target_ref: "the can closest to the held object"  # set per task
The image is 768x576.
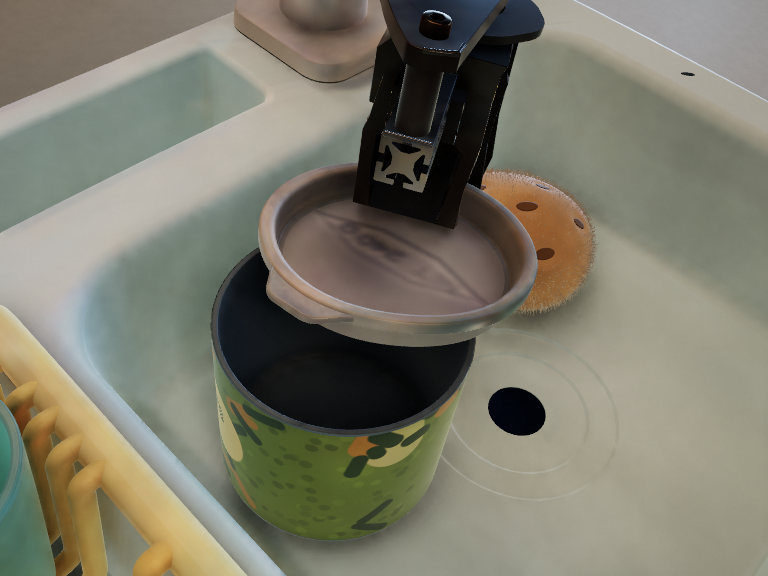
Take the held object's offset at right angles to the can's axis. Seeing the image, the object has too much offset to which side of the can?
The right
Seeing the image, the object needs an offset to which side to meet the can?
The left
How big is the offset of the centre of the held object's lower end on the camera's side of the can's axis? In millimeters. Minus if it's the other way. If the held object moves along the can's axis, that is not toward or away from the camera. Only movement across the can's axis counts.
-10
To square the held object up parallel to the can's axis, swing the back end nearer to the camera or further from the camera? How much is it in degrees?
Nearer, 11°
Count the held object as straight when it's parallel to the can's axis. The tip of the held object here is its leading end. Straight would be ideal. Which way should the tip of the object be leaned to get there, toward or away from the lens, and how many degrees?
Away from the lens, 11°
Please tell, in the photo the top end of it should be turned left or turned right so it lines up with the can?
left
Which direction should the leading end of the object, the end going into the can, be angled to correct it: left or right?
right
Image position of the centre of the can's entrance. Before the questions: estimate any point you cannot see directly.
(345, 319)
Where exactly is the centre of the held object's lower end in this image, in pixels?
(393, 264)
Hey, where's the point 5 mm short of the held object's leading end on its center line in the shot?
(396, 247)
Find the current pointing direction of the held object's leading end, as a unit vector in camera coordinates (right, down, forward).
[-0.16, 0.78, 0.61]
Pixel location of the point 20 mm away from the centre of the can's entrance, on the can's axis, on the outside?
(352, 263)
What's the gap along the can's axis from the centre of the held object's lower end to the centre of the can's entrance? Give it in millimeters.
10 mm
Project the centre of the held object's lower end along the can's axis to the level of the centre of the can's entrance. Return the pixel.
(388, 293)
